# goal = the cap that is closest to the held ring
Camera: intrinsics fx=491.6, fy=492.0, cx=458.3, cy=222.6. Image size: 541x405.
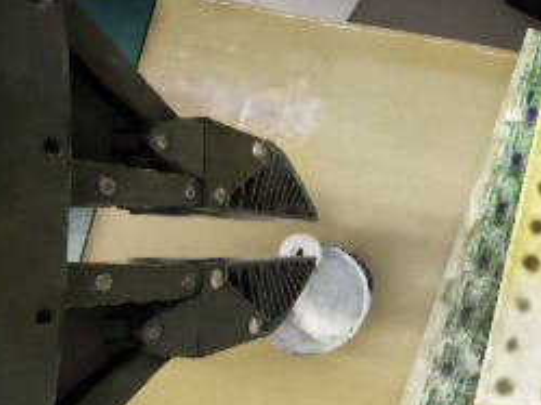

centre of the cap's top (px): [307, 297]
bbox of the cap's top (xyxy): [251, 241, 363, 355]
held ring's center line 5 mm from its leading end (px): [296, 253]
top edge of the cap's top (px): [316, 241]
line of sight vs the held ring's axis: 29.2 degrees
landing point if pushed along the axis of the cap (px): [307, 255]
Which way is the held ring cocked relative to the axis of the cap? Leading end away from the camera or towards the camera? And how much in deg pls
Unclear from this view: somewhere between 16.0 degrees towards and 24.0 degrees away. I'd look again from closer, or from another side.
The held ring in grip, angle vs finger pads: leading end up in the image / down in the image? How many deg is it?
Unclear from this view: somewhere between 28.0 degrees up and 13.0 degrees down. A closer look or another angle would help.
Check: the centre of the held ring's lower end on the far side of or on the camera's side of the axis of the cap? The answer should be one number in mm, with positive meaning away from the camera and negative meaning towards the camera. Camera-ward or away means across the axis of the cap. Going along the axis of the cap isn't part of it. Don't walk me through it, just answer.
2.7
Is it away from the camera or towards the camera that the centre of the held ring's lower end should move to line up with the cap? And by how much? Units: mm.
2.7 mm towards
